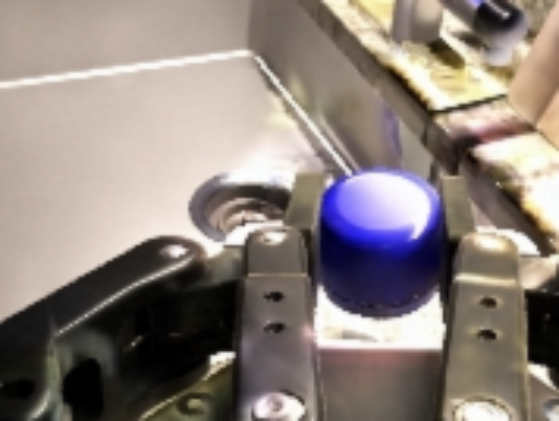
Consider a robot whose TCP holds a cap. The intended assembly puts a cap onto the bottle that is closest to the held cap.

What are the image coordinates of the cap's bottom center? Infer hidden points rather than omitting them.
[380, 273]
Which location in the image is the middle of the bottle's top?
[367, 292]
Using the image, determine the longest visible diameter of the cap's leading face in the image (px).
122 px
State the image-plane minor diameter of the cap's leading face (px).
87 px
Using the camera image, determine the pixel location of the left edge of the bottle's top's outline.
[320, 284]
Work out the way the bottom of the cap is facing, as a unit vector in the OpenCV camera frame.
[0.01, 0.83, 0.56]
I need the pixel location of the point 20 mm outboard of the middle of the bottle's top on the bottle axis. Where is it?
[376, 236]
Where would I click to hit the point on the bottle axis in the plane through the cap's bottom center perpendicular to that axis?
[372, 261]
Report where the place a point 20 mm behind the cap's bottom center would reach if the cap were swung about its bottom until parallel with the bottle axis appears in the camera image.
[390, 213]
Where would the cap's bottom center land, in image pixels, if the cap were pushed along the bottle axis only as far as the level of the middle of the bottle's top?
[375, 304]
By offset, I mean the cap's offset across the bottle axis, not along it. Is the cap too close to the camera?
Yes.
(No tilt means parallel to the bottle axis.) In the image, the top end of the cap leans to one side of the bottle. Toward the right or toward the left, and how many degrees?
Toward the left, 8°
